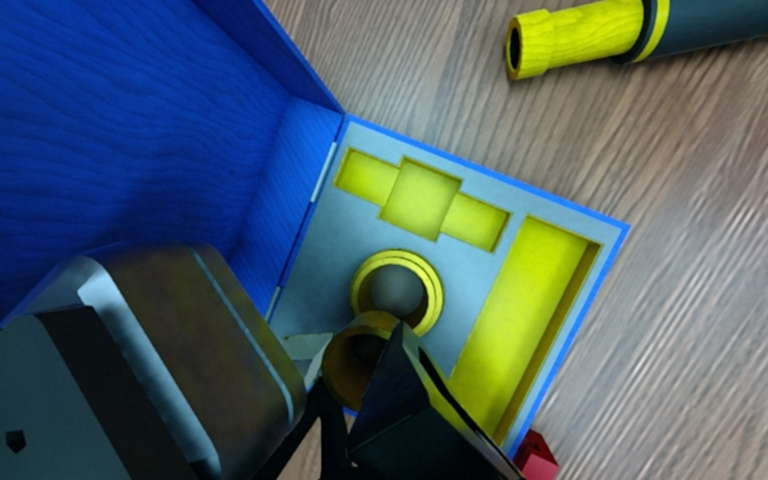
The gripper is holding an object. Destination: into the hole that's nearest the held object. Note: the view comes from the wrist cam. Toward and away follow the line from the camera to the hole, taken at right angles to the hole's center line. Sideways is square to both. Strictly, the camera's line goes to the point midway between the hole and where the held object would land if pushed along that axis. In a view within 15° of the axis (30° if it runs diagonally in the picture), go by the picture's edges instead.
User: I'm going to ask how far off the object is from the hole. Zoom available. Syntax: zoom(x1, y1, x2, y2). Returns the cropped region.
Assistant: zoom(250, 250, 470, 470)
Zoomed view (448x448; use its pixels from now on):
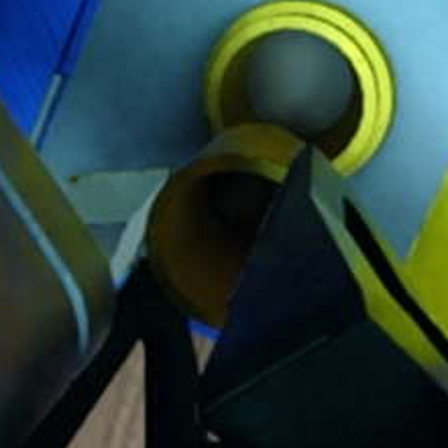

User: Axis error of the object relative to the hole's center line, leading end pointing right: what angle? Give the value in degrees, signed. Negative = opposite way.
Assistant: -2

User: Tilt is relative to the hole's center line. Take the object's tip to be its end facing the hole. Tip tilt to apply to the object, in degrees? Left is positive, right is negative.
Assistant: -2°

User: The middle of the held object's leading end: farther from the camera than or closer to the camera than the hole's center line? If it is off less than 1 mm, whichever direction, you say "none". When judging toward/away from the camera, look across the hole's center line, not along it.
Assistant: Farther

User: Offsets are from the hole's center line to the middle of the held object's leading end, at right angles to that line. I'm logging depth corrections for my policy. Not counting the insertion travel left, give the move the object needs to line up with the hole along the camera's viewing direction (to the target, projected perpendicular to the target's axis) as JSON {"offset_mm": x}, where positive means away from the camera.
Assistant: {"offset_mm": -19}

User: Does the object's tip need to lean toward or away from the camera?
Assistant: It needs to lean away from the camera.

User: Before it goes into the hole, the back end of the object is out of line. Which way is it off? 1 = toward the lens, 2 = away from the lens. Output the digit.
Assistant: 2
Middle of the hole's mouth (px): (290, 100)
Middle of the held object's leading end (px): (259, 184)
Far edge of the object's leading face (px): (237, 238)
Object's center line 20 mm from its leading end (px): (247, 223)
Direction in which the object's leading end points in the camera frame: [0.13, -0.14, 0.98]
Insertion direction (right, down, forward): [0.13, -0.05, 0.99]
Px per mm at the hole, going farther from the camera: 3.3
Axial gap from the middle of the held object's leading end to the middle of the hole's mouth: 20 mm
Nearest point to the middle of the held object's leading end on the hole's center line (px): (282, 118)
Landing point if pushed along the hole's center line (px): (270, 159)
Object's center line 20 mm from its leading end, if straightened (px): (246, 216)
